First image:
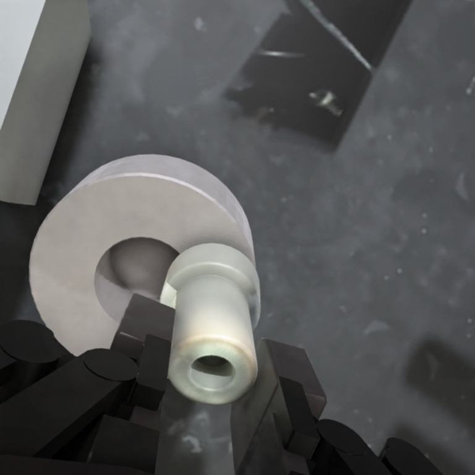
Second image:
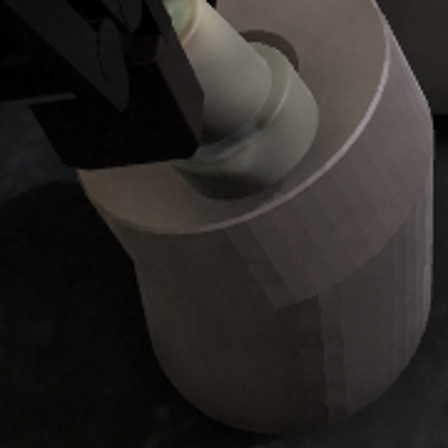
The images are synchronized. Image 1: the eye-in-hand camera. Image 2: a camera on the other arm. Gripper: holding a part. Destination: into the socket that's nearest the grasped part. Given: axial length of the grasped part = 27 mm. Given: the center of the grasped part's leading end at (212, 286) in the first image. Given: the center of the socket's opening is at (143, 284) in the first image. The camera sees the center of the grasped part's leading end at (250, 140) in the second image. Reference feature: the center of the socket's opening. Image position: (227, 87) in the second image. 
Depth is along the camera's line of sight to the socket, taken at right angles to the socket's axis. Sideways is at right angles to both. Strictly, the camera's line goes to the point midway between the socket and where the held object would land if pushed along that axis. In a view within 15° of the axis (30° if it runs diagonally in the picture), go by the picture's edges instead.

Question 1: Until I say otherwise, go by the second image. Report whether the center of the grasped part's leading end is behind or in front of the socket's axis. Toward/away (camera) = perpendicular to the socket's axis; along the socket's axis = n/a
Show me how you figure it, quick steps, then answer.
The second image: leading end at (250, 140), socket at (227, 87)
The first image: leading end at (212, 286), socket at (143, 284)
Let g be the gap along the axis, d the offset away from the second image's camera, and s the offset to the right in the second image
s ≈ -1.0 mm
In the second image it looks -7.8 mm out along the axis: 0.75 g + 0.66 d = -7.8
In the first image it looks 13.8 mm across the axis (right is positive): -0.89 d - 0.46 s = 13.8
Solving: g = 2.8 mm, d = -15.0 mm
=> in front

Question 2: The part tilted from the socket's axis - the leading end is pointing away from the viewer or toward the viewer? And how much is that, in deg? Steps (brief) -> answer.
Leading end at (250, 140)
20 mm back along its center line: (183, 44)
If it were straight, that would be at (191, 43)
The difference has a component of 3.8 px away from the viewer
At about 4.95 px/mm, that's 3.8 / 4.95 = 0.8 mm
Its tail end leans asin(0.8 / 20) = 2° that way, so its leading end points toward the viewer
=> toward, 2°

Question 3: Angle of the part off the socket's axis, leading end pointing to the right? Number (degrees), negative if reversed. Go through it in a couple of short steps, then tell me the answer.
Leading end at (250, 140)
20 mm back along its center line: (183, 44)
If it were straight, that would be at (191, 43)
The difference has a component of 7.7 px to the left
At about 7.84 px/mm, that's 7.7 / 7.84 = 1.0 mm
Its tail end leans asin(1.0 / 20) = 3° that way, so its leading end points to the right
=> +3

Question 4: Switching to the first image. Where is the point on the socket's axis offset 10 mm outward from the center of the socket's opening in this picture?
(135, 306)

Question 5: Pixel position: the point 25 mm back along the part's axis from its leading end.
(203, 356)

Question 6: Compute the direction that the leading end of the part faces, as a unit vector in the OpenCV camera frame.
[0.02, -0.39, 0.92]

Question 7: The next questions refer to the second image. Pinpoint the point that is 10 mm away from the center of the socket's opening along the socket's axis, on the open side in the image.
(199, 41)

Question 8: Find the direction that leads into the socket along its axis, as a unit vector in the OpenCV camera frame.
[0.35, 0.74, 0.58]

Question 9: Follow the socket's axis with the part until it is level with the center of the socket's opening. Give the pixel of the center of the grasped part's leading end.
(259, 154)

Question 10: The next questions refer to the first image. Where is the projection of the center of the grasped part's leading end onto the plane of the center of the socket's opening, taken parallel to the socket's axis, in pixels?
(212, 280)

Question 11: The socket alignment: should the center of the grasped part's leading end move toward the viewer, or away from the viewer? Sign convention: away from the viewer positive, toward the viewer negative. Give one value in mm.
+4.2

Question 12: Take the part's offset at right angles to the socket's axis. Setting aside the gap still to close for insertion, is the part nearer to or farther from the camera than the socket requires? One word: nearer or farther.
nearer
